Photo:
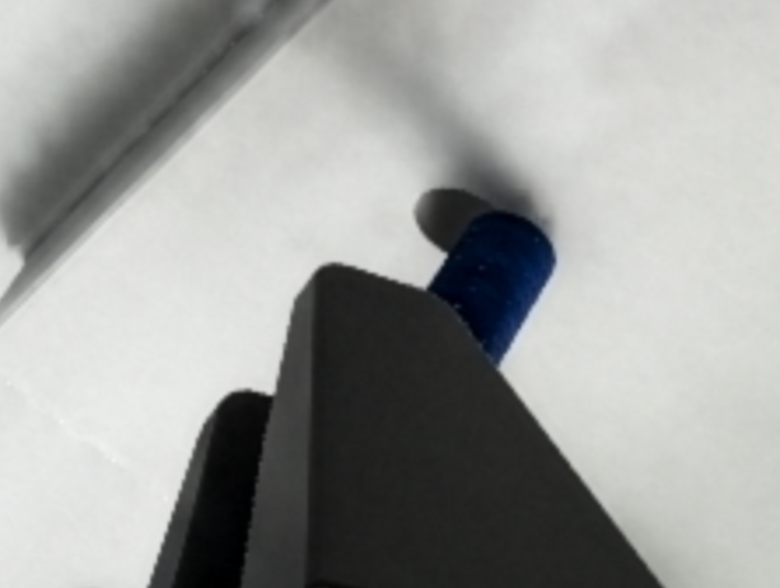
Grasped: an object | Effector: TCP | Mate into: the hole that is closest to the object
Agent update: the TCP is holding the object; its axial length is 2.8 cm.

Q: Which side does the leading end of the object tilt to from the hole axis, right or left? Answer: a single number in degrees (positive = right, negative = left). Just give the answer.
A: 6
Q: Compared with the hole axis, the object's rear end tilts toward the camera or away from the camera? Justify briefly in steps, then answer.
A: Leading end at (510, 248)
10 mm back along its center line: (466, 319)
If it were straight, that would be at (470, 340)
The difference has a component of 14.3 px toward the camera
At about 7.07 px/mm, that's 14.3 / 7.07 = 2.0 mm
Its rear end leans asin(2.0 / 10) = 12° that way, so its leading end points away from the camera
So: toward
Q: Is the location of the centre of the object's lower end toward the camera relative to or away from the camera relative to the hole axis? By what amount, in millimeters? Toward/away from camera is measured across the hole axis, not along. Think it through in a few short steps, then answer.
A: Leading end at (510, 248), hole at (462, 226)
Gap along the axis ≈ 1.2 mm
Pushed straight in, it lands at (515, 238)
Its miss has a component of 12.4 px toward the camera
Scale that way ≈ 7.09 px/mm
Offset = 12.4 / 7.09 = 1.7 mm
So: toward, 1.7 mm
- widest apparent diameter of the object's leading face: 98 px
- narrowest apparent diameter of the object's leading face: 72 px
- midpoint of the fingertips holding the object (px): (328, 365)
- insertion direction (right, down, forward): [0.39, -0.60, 0.70]
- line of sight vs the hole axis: 53 degrees
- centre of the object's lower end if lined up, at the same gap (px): (457, 236)
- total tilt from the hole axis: 13 degrees
